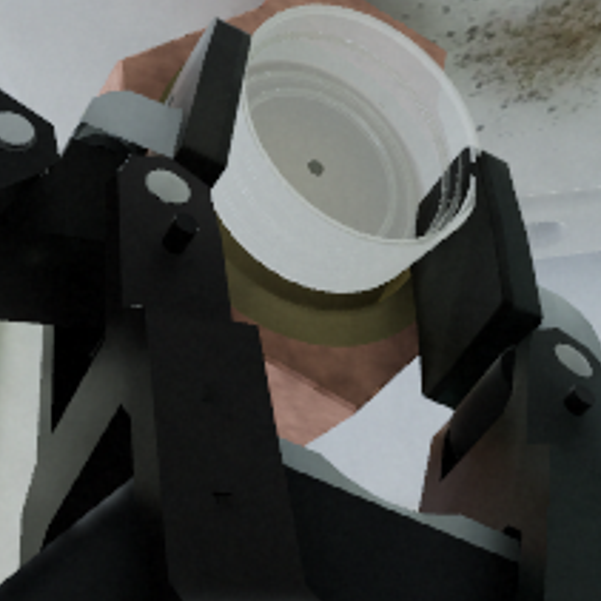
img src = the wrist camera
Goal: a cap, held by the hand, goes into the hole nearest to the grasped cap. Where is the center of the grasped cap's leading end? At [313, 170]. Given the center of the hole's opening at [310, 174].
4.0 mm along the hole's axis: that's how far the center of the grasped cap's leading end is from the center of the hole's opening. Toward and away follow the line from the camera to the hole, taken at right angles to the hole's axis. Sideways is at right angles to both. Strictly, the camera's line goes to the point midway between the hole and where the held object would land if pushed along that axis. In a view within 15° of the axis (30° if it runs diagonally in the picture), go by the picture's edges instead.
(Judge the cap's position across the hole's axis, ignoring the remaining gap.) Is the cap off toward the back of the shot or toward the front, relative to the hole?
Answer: Toward the front
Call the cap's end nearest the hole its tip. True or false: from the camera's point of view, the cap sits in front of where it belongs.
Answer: True
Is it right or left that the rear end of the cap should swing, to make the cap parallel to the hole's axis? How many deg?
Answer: 0 degrees
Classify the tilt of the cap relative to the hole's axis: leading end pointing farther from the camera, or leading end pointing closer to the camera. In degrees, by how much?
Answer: 0 degrees
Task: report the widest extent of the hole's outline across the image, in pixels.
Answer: 280
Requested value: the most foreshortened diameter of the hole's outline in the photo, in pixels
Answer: 212
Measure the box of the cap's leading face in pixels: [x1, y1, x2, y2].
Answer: [195, 64, 421, 295]
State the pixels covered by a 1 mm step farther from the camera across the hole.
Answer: 4.4
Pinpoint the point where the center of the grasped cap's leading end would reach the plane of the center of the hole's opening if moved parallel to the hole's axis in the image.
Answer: [303, 181]
